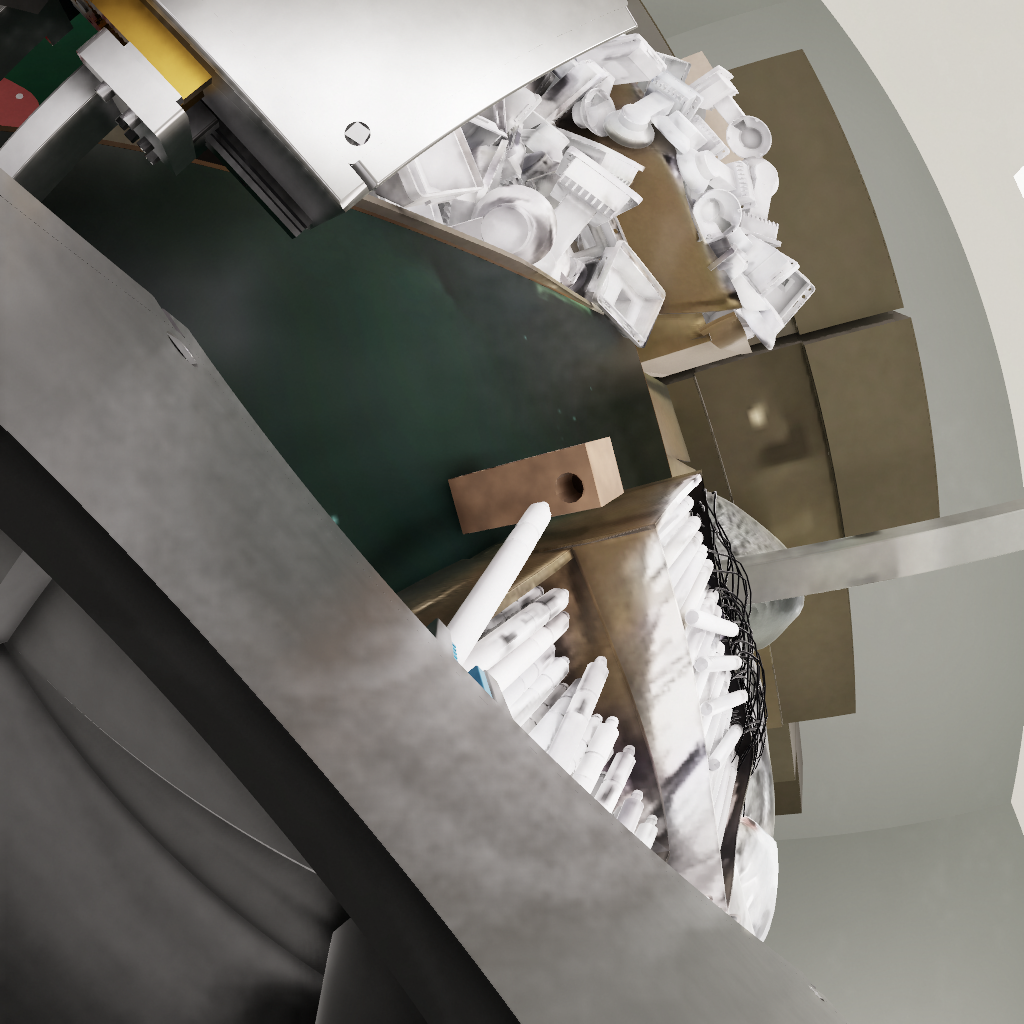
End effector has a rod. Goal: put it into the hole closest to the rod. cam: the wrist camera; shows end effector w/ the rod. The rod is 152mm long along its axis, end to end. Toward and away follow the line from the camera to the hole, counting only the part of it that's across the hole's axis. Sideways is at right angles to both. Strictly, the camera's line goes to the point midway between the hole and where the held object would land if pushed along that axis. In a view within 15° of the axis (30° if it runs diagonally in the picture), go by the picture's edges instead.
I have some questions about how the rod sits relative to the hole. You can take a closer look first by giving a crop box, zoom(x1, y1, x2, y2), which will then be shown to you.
zoom(470, 440, 600, 570)
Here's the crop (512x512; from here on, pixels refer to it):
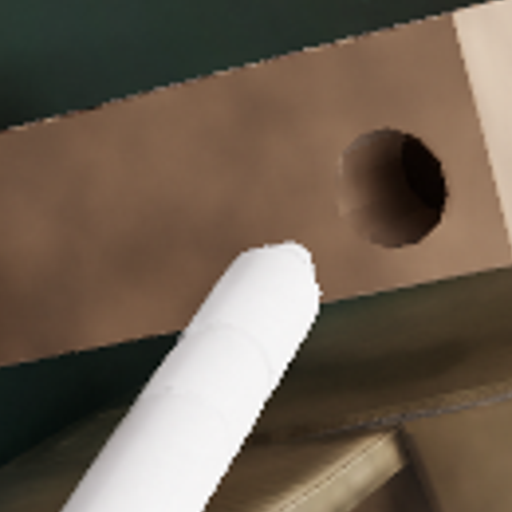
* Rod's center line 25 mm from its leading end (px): (229, 358)
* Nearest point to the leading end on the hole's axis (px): (313, 223)
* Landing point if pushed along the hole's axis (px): (368, 224)
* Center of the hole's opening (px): (389, 188)

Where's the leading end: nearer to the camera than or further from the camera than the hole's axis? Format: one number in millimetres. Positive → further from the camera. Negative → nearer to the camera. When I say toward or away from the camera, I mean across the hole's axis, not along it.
+5.0

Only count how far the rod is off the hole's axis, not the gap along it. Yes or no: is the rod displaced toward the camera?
No

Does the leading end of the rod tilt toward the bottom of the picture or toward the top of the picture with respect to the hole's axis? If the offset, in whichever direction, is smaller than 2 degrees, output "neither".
Up

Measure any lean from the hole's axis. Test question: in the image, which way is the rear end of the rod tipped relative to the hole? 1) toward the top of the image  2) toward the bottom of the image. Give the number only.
2
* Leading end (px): (290, 262)
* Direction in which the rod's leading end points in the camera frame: [0.32, -0.43, 0.85]
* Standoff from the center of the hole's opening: 24.4 mm
